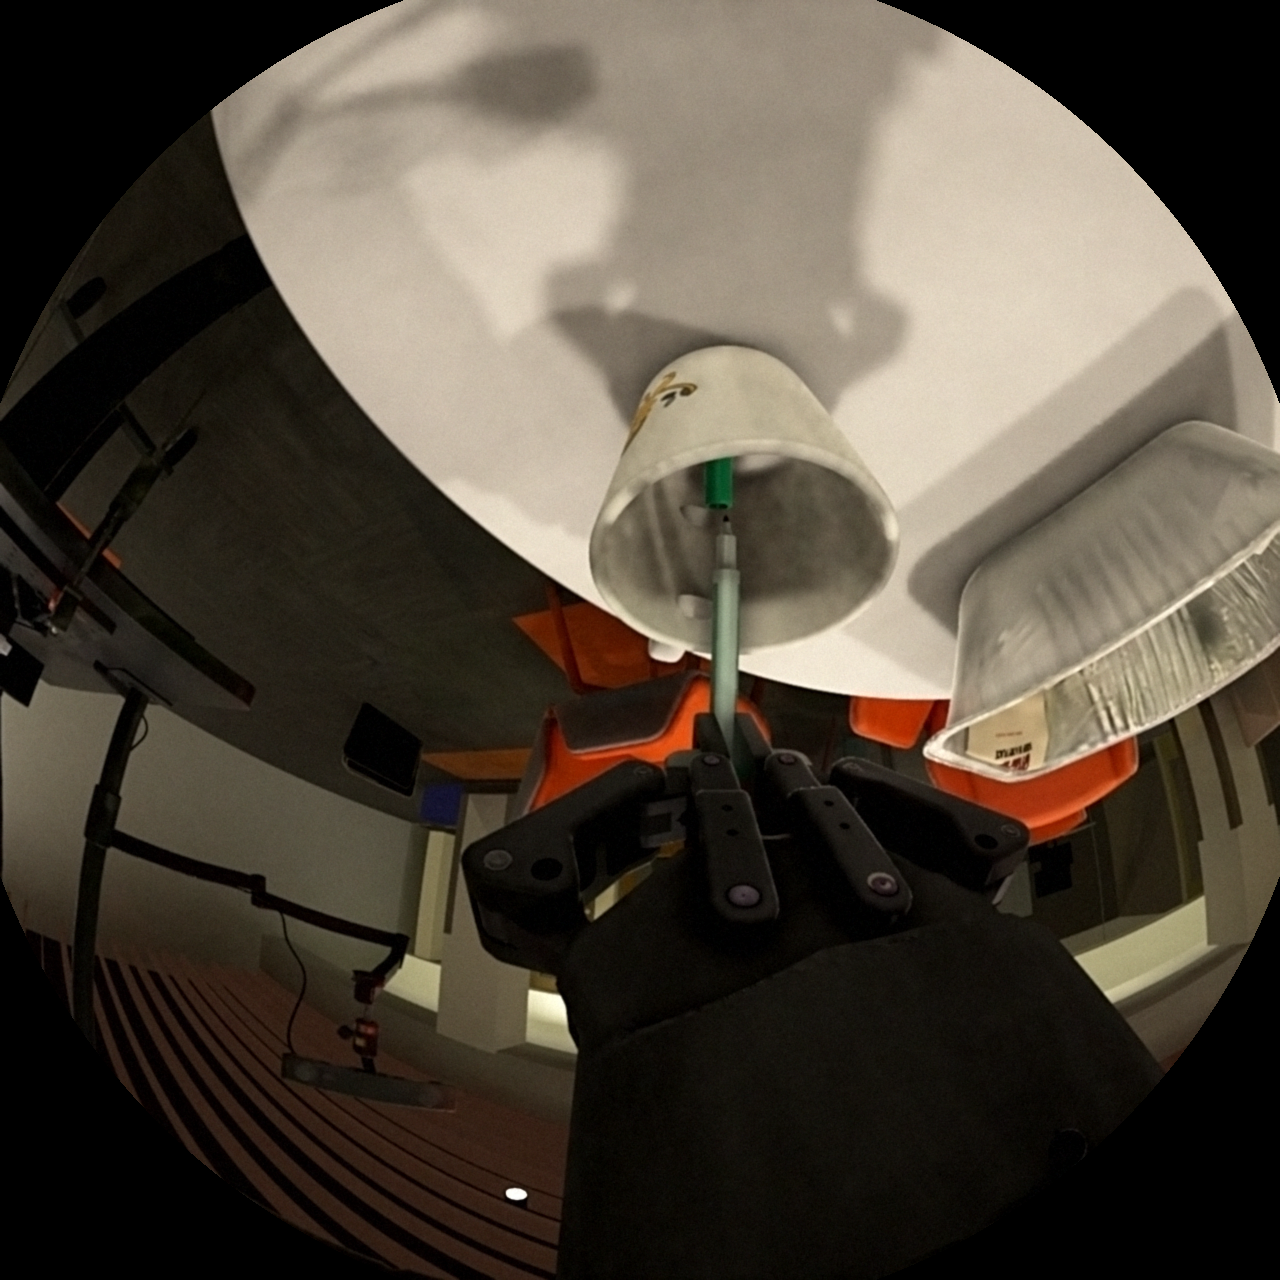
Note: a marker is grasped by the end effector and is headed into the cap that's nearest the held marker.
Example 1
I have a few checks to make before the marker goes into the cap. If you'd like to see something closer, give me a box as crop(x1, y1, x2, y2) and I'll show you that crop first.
crop(670, 450, 810, 590)
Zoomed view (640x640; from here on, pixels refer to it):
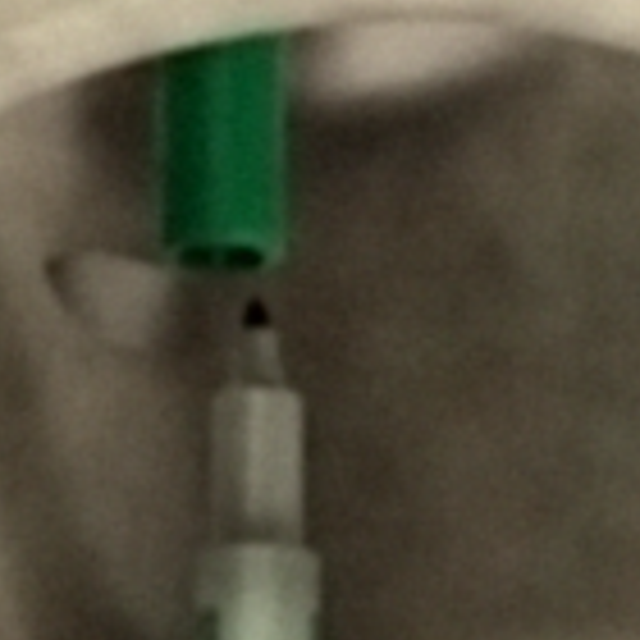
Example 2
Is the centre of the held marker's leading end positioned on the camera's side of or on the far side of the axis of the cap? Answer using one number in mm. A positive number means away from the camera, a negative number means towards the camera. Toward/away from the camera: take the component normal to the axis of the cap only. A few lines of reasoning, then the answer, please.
Leading end at (256, 298), cap at (220, 256)
Gap along the axis ≈ 2.8 mm
Pushed straight in, it lands at (256, 266)
Its miss has a component of 8.9 px away from the camera
Scale that way ≈ 3.43 px/mm
Offset = 8.9 / 3.43 = 2.6 mm
Final answer: 2.6
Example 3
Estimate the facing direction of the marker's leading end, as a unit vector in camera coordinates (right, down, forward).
[0.03, -1.00, 0.02]
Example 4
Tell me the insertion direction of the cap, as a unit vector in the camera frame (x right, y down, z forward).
[0.03, -1.00, 0.00]
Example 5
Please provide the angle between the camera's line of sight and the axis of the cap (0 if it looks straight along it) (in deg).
73
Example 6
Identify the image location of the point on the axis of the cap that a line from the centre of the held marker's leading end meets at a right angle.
(220, 289)
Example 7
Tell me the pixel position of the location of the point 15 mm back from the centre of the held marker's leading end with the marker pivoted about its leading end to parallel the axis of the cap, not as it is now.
(256, 477)
